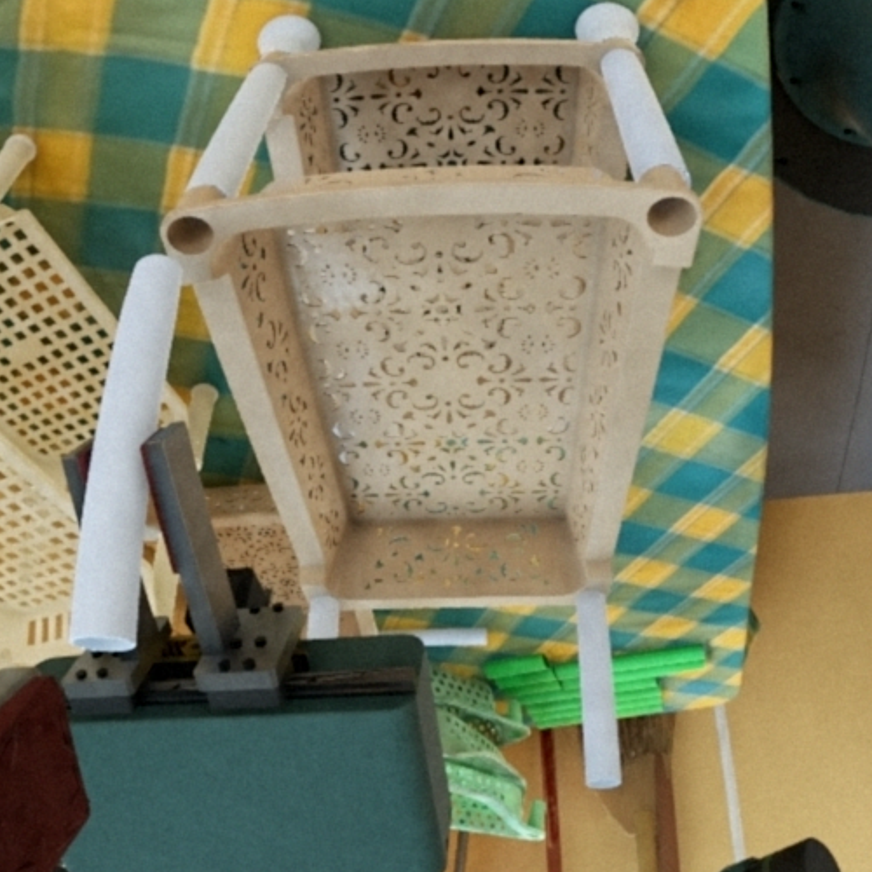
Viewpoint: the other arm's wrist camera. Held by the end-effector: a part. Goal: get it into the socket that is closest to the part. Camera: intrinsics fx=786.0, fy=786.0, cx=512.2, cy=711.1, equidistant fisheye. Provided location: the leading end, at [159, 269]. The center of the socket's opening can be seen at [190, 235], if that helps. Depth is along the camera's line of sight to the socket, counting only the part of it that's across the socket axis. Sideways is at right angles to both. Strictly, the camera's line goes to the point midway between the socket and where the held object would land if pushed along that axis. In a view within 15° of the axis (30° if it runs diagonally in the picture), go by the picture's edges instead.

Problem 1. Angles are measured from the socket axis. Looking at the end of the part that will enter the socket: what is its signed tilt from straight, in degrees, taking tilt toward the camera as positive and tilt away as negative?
11.5°
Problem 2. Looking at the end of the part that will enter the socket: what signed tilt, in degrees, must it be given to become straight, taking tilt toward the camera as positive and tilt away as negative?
-11.5°
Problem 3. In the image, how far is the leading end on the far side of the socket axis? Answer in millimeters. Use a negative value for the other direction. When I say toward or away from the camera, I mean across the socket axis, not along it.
4.3
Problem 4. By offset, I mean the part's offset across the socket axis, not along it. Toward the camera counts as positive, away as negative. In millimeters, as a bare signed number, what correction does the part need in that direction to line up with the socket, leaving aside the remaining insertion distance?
4.3
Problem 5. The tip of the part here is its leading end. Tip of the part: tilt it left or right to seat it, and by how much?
Right by 7.6°
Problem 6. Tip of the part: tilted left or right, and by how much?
Left by 7.6°
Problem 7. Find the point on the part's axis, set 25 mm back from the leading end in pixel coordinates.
[145, 332]
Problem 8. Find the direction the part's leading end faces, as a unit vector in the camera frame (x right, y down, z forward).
[-0.02, -0.99, 0.13]
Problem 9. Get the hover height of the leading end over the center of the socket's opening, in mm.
16.2 mm
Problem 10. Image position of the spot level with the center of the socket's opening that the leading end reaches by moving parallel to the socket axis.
[171, 240]
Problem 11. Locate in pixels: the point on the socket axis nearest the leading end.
[178, 264]
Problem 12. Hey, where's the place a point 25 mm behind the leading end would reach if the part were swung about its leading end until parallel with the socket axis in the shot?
[138, 320]
